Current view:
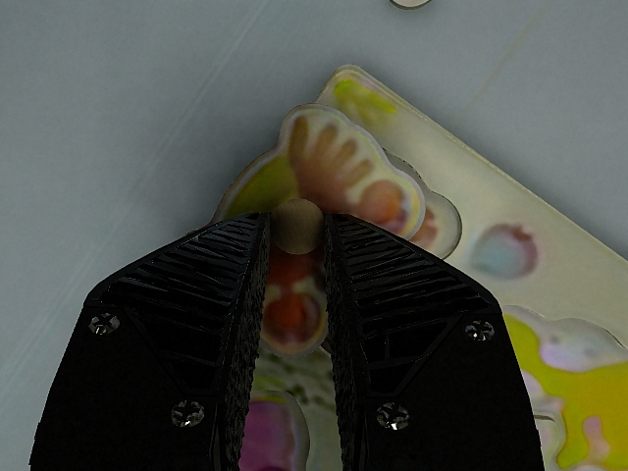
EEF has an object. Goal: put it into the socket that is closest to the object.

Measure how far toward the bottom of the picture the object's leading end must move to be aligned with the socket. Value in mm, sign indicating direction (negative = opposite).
+8.1
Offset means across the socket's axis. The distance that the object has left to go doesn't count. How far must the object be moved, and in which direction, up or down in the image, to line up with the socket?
8.1 mm down
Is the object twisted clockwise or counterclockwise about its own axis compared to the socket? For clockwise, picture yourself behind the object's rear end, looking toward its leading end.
Clockwise
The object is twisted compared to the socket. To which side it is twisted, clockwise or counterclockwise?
Clockwise
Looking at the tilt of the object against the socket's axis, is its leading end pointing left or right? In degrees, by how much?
5° left
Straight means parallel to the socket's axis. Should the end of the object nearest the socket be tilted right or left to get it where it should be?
right
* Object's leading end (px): [301, 232]
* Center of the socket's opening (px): [354, 255]
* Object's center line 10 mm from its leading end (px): [302, 235]
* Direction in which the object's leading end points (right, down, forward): [-0.03, -0.08, 1.00]
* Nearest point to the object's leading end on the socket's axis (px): [354, 264]
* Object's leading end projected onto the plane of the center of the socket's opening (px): [308, 226]
